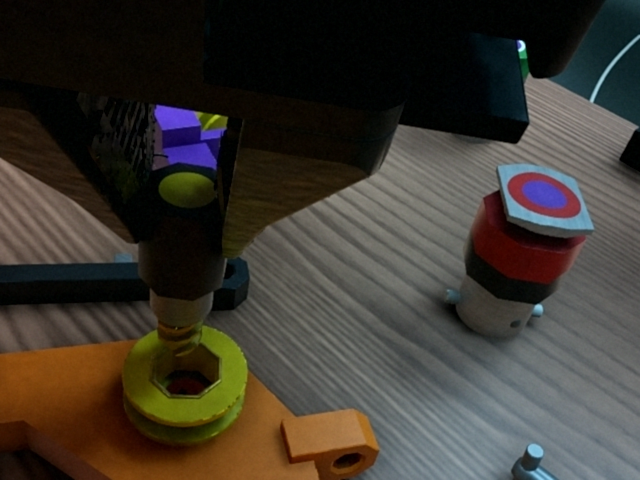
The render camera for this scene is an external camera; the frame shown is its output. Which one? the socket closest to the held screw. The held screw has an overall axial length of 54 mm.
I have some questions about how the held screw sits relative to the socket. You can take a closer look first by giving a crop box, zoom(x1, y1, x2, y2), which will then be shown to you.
zoom(80, 210, 300, 430)
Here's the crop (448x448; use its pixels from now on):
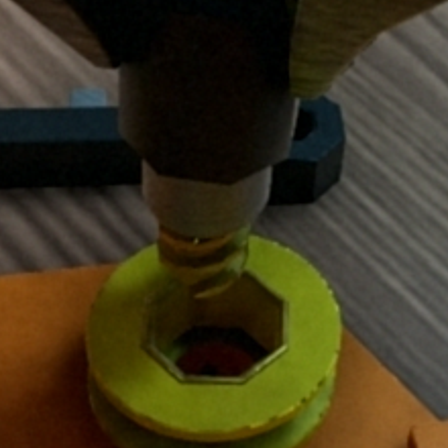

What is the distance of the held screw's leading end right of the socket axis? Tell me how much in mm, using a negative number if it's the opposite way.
-2.2

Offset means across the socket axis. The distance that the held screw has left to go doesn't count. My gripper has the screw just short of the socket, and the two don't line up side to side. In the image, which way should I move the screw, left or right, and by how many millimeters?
Right, 2.2 mm

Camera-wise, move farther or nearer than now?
Nearer

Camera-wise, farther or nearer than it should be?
Farther

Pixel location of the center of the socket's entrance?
(216, 322)

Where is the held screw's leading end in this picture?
(201, 267)

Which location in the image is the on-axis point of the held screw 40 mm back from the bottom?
(214, 48)

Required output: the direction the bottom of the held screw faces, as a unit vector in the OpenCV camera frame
[-0.17, 0.74, 0.65]

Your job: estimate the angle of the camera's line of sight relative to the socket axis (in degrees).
38°

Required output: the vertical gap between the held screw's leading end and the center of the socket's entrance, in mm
4.1 mm

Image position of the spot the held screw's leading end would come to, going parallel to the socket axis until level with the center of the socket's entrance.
(201, 286)

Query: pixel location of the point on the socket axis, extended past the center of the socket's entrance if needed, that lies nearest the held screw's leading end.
(217, 303)

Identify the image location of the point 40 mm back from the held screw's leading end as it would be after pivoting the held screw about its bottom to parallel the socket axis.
(209, 47)
